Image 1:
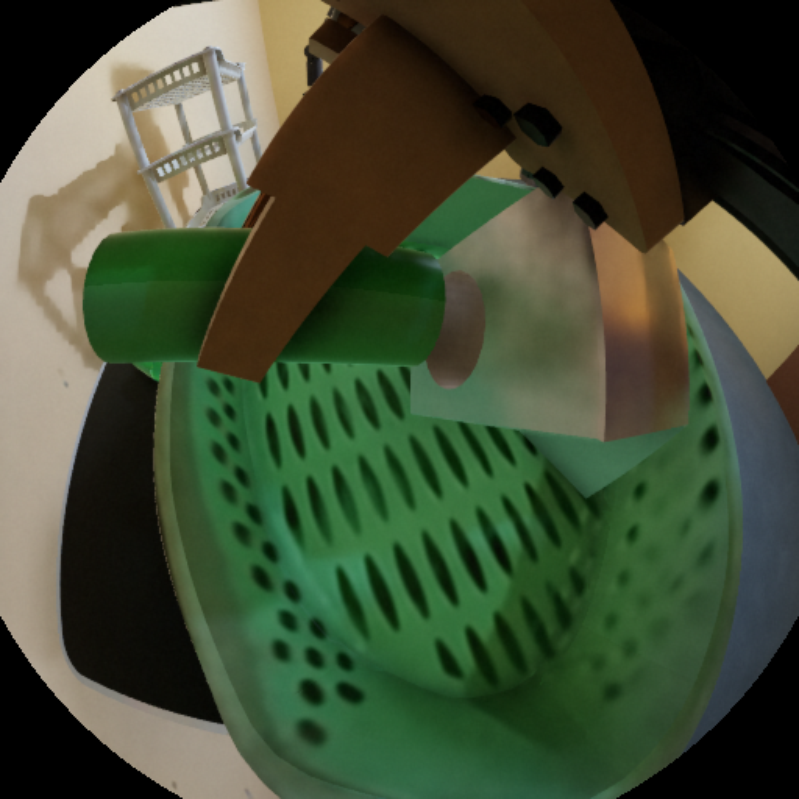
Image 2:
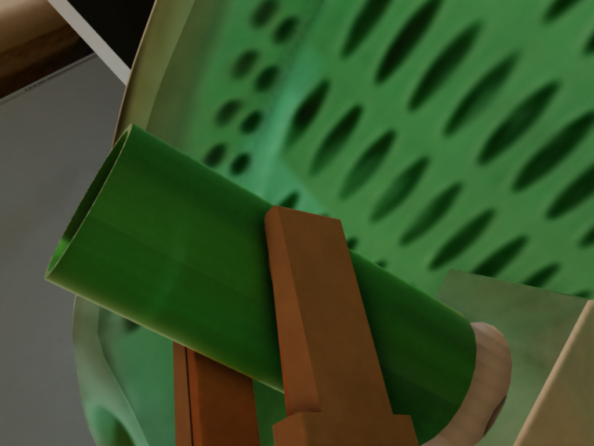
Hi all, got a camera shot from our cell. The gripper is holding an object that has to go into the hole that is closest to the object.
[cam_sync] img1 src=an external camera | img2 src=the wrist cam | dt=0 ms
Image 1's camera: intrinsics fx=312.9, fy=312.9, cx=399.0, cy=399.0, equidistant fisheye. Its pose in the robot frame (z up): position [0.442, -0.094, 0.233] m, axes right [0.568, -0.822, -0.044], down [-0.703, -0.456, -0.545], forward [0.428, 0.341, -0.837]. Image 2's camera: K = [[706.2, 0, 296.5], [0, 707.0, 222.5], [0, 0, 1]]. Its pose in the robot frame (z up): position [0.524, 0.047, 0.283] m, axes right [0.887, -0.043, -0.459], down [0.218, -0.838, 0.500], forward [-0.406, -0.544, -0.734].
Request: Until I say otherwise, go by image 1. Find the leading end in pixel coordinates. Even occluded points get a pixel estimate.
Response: x=414, y=308

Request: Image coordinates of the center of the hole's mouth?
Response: x=449, y=329

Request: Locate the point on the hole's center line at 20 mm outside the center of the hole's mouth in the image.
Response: x=379, y=322

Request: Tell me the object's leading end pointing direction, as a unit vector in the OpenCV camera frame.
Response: [0.91, 0.00, 0.41]

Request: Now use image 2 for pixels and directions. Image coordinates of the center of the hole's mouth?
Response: x=452, y=390

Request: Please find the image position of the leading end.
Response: x=423, y=376

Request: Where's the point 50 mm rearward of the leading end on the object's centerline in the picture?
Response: x=216, y=267

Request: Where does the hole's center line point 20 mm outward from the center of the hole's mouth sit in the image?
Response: x=383, y=347

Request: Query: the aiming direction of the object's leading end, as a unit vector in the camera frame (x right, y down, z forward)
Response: [0.82, 0.47, 0.33]

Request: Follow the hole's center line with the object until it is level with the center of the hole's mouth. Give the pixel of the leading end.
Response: x=461, y=399

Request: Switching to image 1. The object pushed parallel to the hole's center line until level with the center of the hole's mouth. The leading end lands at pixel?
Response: x=450, y=313

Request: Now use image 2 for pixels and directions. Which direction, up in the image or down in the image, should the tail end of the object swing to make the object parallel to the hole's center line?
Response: Up

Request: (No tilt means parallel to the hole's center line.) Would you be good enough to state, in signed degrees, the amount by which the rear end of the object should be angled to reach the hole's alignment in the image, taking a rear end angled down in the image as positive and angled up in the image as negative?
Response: -3°

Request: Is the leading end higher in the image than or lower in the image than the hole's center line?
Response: Lower

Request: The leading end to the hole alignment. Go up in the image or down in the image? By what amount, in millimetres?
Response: Up, 1 mm

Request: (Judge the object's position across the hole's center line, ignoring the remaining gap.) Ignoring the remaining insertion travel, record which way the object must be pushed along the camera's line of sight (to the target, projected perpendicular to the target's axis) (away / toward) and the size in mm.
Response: Away, 4 mm
